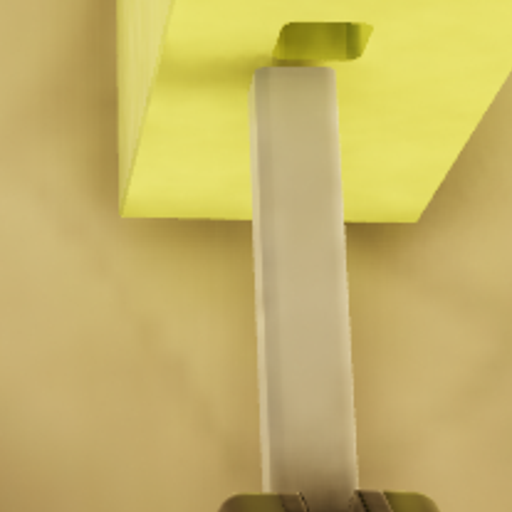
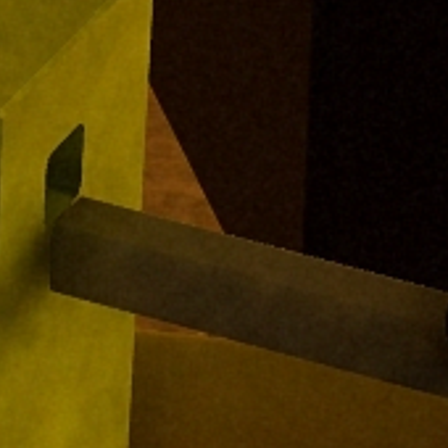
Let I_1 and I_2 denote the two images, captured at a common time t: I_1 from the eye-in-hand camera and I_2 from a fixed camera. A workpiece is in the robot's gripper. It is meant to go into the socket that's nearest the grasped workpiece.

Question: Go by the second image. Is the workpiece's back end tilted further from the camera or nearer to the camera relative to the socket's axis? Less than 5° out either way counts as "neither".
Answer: neither

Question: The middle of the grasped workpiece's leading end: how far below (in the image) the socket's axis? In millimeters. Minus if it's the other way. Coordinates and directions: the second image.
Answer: 5.7

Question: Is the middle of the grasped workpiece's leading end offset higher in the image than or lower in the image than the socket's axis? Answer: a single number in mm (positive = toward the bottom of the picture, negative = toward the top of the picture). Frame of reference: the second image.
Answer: 5.7

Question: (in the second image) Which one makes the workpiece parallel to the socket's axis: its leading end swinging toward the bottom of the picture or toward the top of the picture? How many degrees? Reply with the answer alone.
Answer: up, 1°

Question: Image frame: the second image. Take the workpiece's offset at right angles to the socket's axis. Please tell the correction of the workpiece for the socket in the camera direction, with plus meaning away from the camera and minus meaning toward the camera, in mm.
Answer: -1.8 mm

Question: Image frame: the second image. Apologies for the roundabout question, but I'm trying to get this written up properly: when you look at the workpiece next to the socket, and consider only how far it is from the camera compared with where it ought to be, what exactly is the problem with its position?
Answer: It's too far from the camera

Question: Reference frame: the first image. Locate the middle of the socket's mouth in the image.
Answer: (322, 41)

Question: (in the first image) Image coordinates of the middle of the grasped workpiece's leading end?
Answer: (291, 84)

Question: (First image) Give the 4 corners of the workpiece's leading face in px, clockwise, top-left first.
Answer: (255, 66), (337, 67), (325, 101), (246, 100)

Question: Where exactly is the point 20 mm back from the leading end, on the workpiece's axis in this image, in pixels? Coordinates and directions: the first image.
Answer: (301, 302)

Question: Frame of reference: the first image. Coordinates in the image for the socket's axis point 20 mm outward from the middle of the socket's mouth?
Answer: (332, 266)

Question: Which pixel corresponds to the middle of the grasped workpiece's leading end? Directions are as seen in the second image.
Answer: (67, 243)

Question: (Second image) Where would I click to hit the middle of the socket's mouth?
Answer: (63, 175)

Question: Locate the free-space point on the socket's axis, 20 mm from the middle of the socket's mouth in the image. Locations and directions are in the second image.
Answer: (271, 235)

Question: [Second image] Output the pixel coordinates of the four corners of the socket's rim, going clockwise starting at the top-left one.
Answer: (84, 117), (81, 192), (43, 232), (46, 158)

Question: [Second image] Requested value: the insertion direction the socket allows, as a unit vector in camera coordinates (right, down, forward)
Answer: [-0.89, -0.27, 0.37]

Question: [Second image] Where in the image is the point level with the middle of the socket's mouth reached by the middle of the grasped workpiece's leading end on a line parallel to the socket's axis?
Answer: (52, 239)

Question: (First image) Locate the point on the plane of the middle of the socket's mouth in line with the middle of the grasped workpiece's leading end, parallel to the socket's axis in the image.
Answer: (290, 68)
